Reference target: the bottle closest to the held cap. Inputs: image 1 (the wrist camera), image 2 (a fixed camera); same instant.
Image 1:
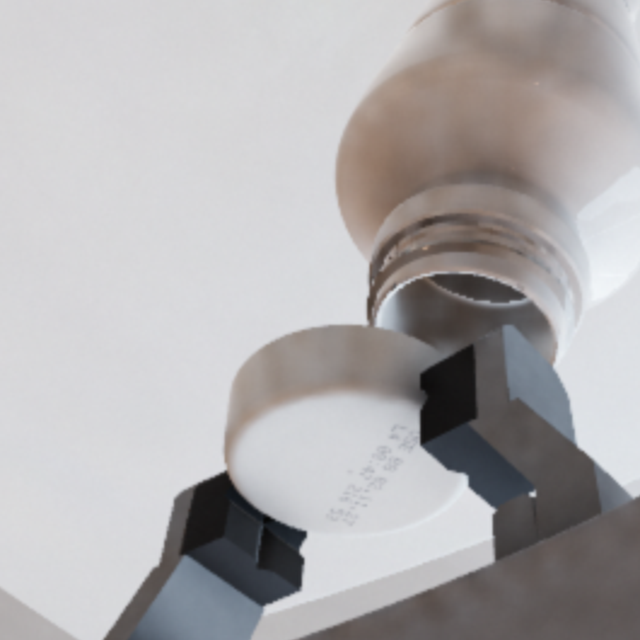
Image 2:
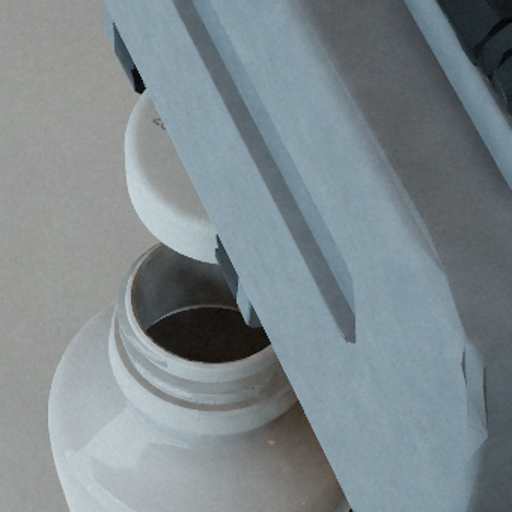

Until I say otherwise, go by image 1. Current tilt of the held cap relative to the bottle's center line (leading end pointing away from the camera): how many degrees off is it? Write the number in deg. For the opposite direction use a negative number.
+4
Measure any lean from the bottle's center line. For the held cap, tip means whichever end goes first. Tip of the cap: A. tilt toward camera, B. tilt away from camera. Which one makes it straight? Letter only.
A
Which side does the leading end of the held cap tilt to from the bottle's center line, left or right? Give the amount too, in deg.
left, 12°
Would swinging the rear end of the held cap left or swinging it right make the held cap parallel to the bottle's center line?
left
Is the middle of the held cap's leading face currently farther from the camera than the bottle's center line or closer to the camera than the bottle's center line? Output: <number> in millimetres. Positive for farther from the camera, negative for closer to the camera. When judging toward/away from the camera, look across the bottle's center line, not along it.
+3.7
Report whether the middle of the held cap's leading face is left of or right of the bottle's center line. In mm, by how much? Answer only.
left, 15.3 mm
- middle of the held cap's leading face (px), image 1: (350, 408)
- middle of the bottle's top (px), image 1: (465, 340)
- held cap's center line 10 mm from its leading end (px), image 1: (348, 457)
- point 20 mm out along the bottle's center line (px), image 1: (445, 429)
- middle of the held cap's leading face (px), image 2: (231, 170)
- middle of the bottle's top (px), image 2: (213, 295)
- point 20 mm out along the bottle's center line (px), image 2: (216, 230)
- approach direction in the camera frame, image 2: [0.06, 0.58, 0.81]
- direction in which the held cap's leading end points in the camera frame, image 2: [0.10, 0.39, 0.91]
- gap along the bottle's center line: 18.0 mm
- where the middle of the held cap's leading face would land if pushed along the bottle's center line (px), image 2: (228, 230)
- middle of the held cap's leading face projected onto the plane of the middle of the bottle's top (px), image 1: (375, 331)
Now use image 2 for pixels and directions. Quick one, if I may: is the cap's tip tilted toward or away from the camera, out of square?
Away
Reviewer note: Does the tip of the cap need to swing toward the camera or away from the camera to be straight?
The tip needs to swing 13° toward the camera.
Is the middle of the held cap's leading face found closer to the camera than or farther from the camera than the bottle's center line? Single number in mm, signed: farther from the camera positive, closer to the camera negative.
+15.6
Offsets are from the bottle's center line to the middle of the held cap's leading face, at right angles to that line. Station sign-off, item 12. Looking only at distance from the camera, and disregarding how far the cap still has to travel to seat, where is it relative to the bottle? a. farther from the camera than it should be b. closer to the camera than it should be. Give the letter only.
a
